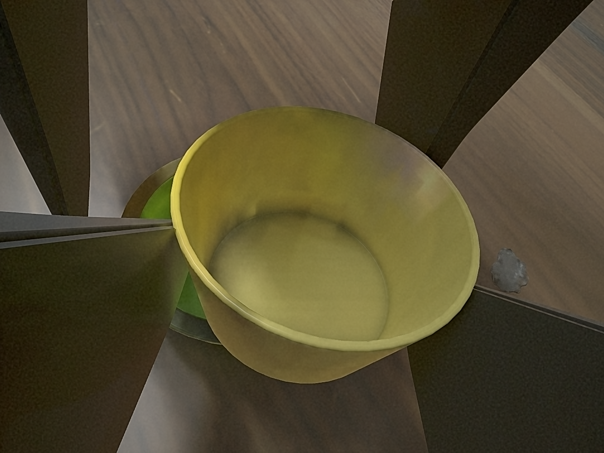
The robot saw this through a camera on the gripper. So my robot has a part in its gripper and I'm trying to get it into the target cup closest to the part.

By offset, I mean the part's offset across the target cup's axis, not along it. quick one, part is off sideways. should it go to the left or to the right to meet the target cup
to the left

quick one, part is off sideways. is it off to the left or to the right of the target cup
to the right

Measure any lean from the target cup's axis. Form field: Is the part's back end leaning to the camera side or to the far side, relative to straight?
The back end leans 7° to the far side.

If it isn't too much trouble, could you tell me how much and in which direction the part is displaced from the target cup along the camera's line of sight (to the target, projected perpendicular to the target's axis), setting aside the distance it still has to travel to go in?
14.1 mm toward the camera

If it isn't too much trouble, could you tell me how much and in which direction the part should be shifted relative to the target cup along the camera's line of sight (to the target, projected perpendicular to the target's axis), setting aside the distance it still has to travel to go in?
14.1 mm away from the camera

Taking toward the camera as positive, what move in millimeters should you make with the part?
-14.1 mm
